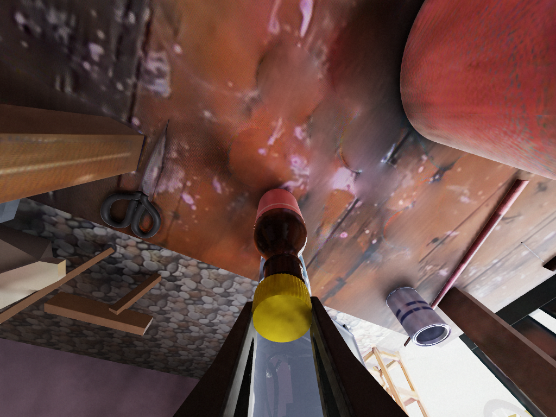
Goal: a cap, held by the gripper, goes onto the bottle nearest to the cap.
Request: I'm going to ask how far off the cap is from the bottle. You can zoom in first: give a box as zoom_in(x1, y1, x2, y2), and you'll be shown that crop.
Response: zoom_in(230, 230, 330, 330)
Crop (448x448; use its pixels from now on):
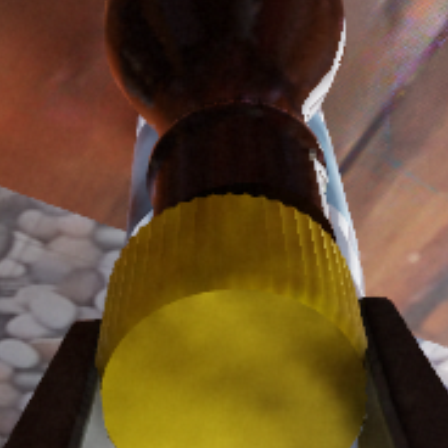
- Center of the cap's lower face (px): [230, 300]
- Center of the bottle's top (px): [243, 255]
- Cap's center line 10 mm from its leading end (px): [233, 368]
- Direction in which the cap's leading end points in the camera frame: [-0.01, -0.25, 0.97]
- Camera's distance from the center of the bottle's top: 10.9 cm

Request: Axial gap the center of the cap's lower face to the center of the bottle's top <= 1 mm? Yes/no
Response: No
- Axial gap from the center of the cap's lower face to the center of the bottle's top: 6 mm
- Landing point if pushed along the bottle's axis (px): [228, 259]
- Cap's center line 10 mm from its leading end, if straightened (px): [235, 378]

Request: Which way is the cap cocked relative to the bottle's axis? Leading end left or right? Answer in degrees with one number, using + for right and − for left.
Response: 1

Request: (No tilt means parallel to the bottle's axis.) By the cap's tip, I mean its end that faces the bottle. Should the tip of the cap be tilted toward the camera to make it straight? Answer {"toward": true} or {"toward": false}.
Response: {"toward": true}

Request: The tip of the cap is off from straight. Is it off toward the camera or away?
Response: away
